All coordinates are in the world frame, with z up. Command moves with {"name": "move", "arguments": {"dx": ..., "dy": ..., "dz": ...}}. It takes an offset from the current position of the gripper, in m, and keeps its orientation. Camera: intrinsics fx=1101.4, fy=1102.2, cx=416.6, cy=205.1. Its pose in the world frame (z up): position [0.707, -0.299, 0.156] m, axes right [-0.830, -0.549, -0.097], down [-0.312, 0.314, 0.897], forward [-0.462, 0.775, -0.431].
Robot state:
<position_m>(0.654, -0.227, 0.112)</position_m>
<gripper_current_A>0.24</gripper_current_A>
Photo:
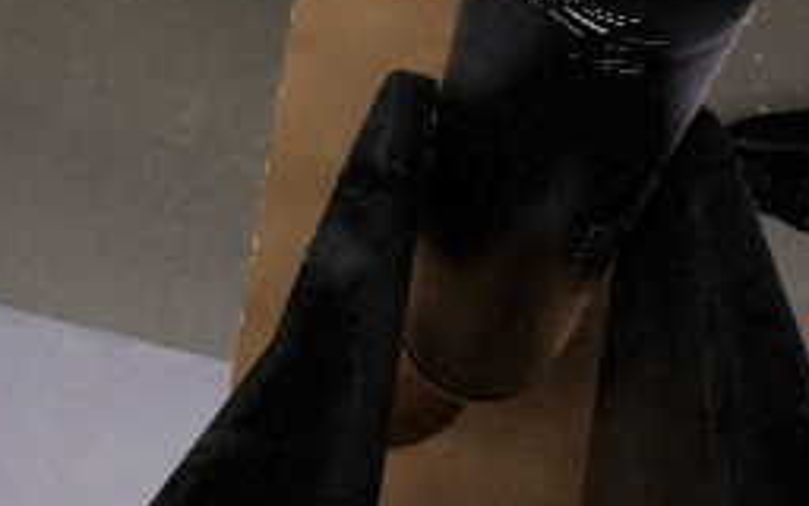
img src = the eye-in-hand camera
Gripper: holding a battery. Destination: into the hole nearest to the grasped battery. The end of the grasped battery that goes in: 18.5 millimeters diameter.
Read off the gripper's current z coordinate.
0.112
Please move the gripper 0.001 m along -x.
{"name": "move", "arguments": {"dx": -0.001, "dy": 0.000, "dz": 0.000}}
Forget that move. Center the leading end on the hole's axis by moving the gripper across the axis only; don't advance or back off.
{"name": "move", "arguments": {"dx": 0.008, "dy": 0.006, "dz": 0.003}}
